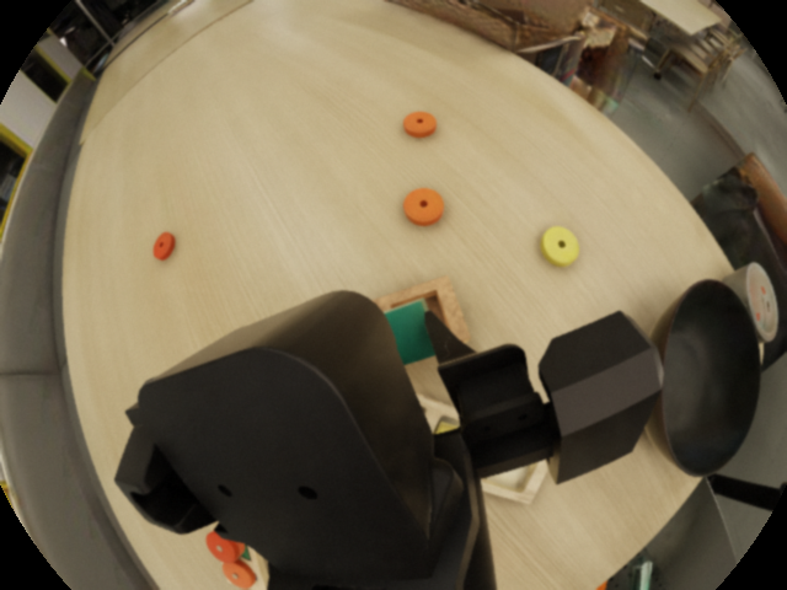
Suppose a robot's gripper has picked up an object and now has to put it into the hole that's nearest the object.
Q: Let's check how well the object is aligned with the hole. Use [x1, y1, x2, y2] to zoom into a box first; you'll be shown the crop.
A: [350, 260, 520, 430]
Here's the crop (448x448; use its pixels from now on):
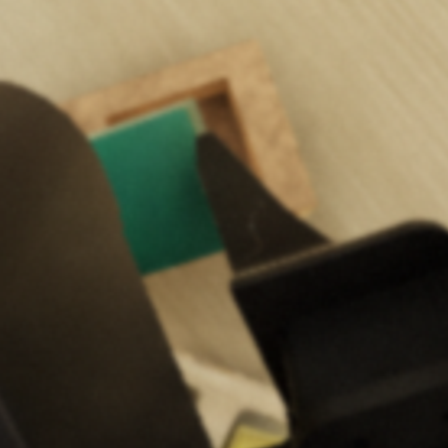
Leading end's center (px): [151, 181]
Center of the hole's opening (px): [184, 155]
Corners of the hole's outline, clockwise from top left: [102, 117], [227, 76], [268, 194], [140, 236]
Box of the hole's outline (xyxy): [102, 76, 268, 236]
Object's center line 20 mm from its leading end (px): [139, 199]
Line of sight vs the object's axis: 14 deg
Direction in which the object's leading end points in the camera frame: [0.18, -0.08, 0.98]
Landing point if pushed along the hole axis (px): [157, 191]
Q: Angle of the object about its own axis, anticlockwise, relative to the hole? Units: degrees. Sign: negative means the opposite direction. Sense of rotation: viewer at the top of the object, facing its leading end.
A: 0
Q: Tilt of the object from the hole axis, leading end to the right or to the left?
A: Right
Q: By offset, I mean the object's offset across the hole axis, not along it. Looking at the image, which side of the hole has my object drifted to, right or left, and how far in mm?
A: Left, 7.5 mm
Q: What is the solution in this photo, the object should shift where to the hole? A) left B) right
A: B
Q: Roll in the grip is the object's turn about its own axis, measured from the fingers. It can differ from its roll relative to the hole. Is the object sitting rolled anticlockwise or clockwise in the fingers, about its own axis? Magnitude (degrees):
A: 0 deg
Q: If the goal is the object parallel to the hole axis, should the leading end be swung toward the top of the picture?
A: No
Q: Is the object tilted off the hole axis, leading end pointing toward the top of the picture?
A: Yes
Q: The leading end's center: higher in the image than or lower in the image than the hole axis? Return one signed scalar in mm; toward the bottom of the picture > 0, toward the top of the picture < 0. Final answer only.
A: 9.6
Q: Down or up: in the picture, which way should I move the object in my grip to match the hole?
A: up
